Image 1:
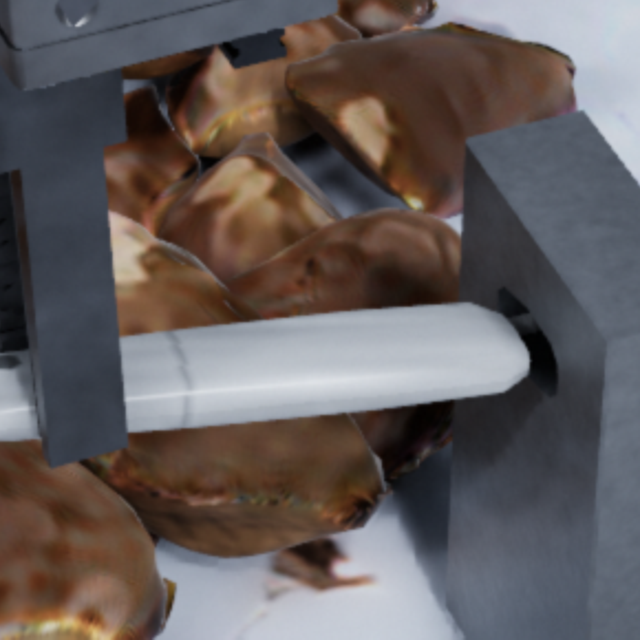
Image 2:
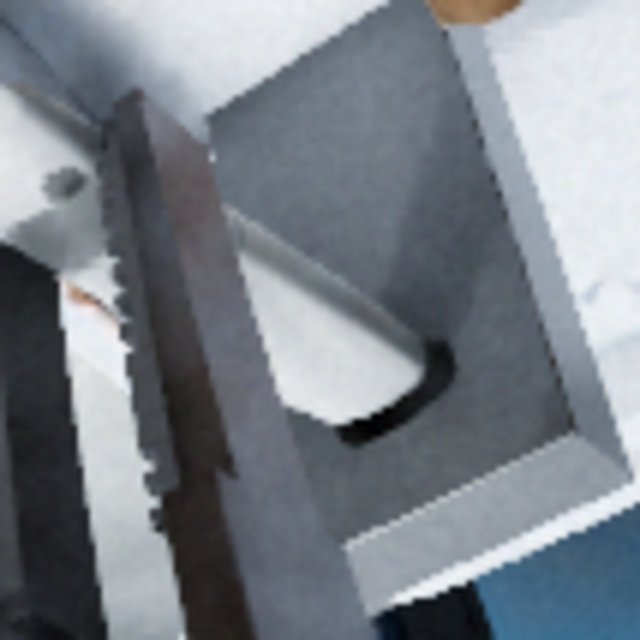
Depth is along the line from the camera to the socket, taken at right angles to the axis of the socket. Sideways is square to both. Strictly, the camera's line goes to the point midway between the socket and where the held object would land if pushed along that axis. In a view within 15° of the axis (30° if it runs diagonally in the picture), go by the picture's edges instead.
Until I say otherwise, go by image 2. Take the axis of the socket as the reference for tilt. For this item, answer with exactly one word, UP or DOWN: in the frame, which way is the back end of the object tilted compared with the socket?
DOWN
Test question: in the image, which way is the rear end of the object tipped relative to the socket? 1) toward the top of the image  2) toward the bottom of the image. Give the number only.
2
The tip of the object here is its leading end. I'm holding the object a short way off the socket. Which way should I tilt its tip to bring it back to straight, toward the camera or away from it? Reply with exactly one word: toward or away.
toward
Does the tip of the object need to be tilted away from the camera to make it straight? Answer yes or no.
no
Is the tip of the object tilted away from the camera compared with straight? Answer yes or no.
yes
